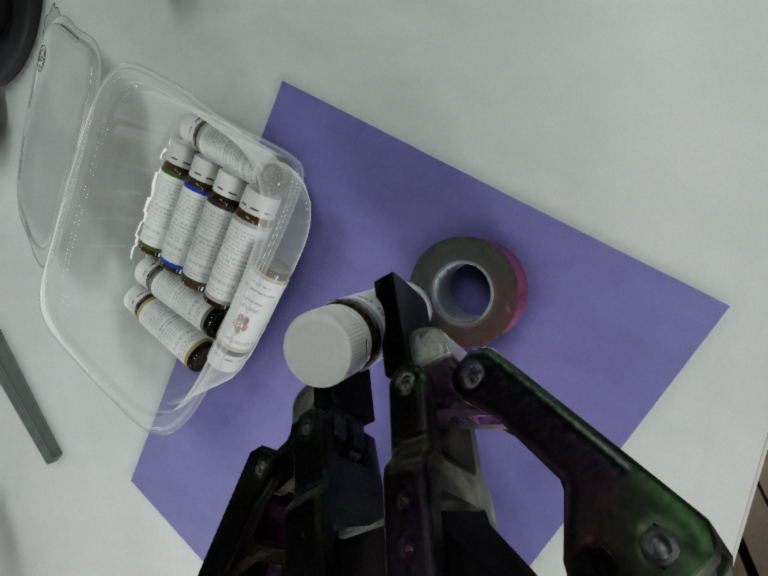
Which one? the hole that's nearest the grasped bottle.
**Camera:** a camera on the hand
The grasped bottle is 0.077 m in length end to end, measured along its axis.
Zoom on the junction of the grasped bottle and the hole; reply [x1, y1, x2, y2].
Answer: [240, 120, 590, 470]
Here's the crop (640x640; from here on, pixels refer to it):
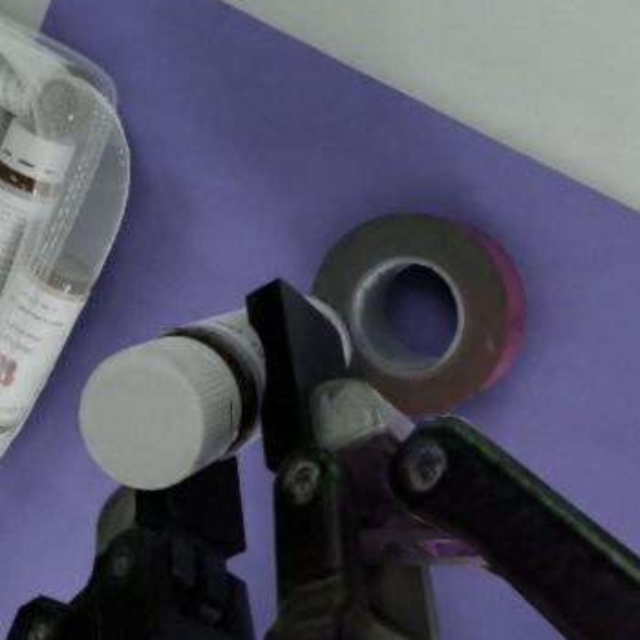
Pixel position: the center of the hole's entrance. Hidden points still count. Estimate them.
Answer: (405, 316)
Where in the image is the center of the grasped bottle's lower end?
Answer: (306, 343)
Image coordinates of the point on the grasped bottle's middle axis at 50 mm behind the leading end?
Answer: (215, 386)
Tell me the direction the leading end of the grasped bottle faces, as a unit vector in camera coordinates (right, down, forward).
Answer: [0.37, -0.11, 0.92]
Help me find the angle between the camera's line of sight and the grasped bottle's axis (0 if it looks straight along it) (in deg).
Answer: 21°
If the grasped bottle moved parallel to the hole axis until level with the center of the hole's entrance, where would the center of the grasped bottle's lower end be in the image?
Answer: (348, 332)
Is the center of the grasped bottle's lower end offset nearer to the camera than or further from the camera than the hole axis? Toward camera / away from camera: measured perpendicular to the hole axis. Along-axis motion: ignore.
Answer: Further
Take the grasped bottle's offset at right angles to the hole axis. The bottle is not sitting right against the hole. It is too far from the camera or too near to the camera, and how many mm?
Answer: Too far from the camera, by 16.1 mm.
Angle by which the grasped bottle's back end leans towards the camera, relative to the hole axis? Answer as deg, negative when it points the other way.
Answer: 4
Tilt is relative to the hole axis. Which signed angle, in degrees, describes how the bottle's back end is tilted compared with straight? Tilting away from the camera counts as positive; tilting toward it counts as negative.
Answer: -4°
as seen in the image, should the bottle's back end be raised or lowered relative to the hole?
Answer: it should be raised.
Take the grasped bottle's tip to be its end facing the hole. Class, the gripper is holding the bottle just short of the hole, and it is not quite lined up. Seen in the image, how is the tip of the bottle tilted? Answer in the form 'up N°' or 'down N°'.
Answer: up 3°
